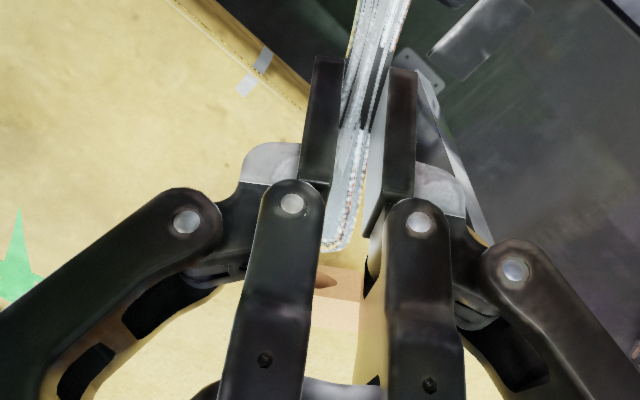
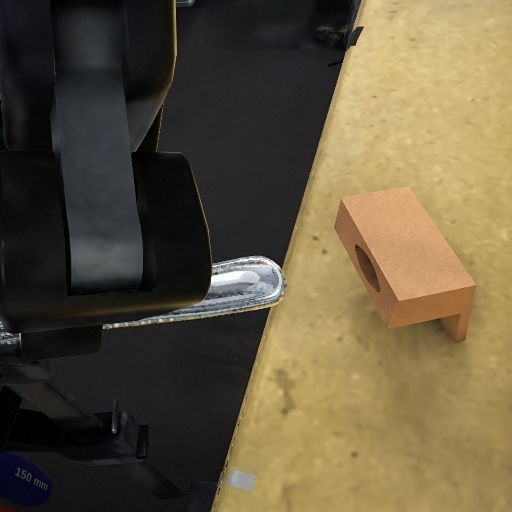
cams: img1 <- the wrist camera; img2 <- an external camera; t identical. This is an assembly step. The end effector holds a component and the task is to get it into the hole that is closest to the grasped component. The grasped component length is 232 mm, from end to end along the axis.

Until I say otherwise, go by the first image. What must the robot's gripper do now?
Shift the component 1 mm right and 7 mm farther from the camera. Then slide it straight in.
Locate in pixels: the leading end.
[317, 249]
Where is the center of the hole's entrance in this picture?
[312, 279]
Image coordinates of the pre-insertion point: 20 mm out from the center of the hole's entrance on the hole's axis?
[319, 253]
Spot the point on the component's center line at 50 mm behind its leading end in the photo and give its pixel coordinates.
[343, 155]
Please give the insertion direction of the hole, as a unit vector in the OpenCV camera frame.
[-0.16, 0.64, 0.76]
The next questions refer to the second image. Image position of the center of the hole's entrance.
[367, 267]
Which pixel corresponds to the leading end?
[285, 276]
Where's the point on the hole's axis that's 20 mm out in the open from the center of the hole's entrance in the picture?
[313, 278]
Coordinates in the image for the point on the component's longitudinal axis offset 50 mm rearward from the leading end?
[130, 304]
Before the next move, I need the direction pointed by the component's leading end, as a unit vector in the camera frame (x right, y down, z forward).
[0.95, -0.17, 0.25]
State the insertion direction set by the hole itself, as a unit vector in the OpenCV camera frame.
[0.95, -0.17, 0.24]
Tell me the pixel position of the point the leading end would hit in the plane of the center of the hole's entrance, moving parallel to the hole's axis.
[373, 259]
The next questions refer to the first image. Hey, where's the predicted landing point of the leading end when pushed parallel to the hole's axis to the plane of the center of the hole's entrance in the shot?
[306, 291]
